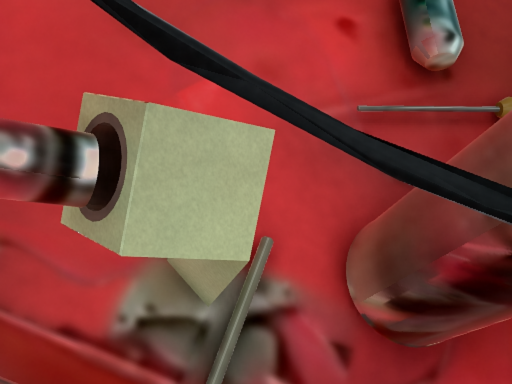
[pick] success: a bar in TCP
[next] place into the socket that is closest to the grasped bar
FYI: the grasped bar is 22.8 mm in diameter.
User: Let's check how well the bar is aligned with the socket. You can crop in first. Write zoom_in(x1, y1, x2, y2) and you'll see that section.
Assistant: zoom_in(0, 80, 190, 270)
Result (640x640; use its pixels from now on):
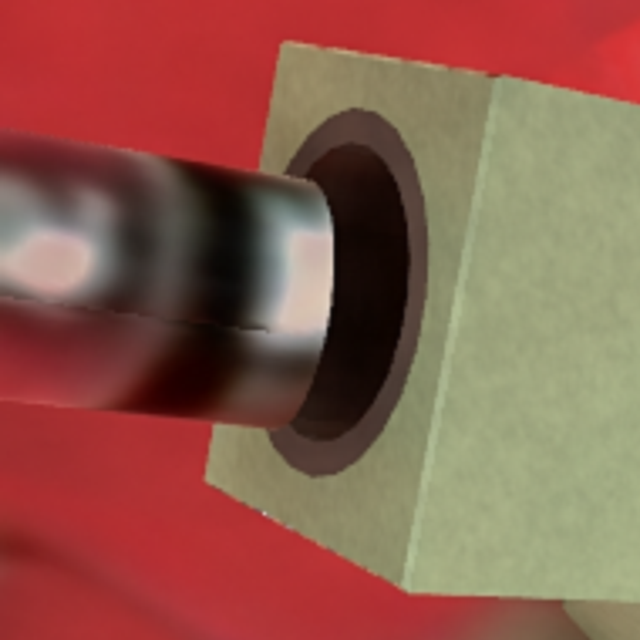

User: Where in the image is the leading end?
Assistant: [290, 304]

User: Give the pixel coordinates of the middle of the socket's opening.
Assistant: [332, 292]

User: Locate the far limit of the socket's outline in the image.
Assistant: [265, 283]

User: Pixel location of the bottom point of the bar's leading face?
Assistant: [272, 429]

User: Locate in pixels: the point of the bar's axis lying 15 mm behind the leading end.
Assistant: [122, 281]

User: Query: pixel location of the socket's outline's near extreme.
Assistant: [407, 301]

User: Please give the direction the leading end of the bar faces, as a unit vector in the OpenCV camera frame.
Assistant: [0.84, 0.12, 0.53]

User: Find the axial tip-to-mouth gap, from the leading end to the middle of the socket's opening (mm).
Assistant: 4.2

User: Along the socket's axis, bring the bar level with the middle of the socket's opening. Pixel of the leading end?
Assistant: [331, 309]

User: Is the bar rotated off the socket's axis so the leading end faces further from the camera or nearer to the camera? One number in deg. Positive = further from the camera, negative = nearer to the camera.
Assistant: -9

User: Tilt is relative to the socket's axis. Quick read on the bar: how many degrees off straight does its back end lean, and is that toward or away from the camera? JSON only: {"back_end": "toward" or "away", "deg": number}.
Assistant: {"back_end": "away", "deg": 9}

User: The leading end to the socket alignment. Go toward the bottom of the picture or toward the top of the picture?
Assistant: up

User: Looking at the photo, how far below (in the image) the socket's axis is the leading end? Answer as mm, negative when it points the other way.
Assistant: 1.6

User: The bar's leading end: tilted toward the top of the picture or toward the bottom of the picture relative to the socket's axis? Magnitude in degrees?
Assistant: 1° down

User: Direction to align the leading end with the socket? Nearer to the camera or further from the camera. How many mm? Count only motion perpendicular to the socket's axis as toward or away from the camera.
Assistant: 0.2 mm further

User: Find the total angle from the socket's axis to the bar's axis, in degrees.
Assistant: 9
